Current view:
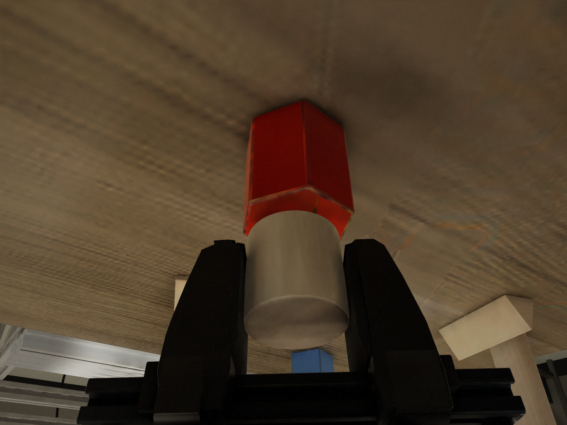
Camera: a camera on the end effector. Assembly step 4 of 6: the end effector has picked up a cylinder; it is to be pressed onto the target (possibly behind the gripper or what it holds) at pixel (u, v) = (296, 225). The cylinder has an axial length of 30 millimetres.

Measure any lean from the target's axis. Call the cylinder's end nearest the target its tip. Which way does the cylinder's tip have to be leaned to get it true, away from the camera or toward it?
Toward
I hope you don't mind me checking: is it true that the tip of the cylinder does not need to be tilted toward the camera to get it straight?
No
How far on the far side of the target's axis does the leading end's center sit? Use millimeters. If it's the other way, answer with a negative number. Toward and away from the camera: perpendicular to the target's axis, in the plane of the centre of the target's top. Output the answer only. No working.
-9.0
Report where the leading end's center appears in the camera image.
(293, 240)
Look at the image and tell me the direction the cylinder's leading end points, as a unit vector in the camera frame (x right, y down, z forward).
[-0.01, -0.73, 0.68]
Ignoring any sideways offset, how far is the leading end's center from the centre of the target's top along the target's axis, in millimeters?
11.9 mm
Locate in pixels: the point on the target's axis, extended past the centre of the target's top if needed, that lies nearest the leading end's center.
(297, 254)
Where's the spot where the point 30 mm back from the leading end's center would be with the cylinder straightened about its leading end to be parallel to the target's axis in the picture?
(295, 332)
